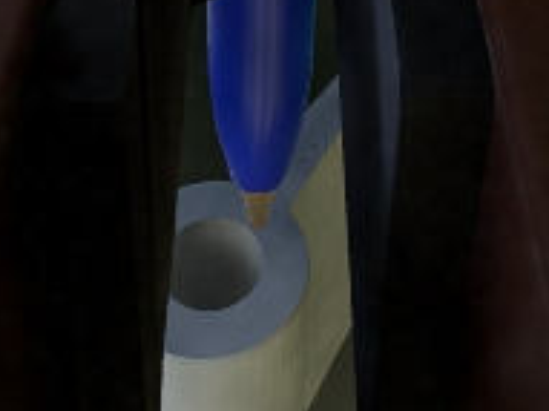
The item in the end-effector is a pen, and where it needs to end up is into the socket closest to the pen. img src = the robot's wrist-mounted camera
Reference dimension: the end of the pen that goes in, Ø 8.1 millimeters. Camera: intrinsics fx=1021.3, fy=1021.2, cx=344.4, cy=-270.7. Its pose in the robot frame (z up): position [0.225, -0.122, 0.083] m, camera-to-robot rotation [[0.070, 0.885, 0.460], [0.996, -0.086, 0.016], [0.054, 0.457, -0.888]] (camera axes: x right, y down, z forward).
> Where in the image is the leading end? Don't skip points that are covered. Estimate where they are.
[257, 232]

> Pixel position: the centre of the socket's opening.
[212, 262]

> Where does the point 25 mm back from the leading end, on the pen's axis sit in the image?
[261, 16]

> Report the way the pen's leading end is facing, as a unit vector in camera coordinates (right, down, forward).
[-0.05, 0.89, 0.46]

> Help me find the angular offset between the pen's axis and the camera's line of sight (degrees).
36°

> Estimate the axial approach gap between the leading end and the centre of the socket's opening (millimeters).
1.6 mm

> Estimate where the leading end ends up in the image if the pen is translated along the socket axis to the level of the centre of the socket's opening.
[257, 244]

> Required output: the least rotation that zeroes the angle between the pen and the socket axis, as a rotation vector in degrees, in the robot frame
[0, 0, 1]

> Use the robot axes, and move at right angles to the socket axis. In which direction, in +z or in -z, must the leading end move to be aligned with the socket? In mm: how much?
+z, 1.7 mm

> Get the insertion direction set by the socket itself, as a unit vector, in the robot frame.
[0.99, -0.11, 0.00]

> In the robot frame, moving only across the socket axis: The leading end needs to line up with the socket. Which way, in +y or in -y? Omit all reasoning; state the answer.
-y

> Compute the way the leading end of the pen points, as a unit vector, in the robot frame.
[0.99, -0.12, 0.00]

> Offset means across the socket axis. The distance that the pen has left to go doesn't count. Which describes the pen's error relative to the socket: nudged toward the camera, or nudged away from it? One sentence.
It's nudged away from the camera.

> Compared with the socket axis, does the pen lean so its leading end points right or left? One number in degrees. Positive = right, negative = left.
-1

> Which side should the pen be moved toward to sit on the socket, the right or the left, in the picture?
left

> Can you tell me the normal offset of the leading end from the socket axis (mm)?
4.3 mm
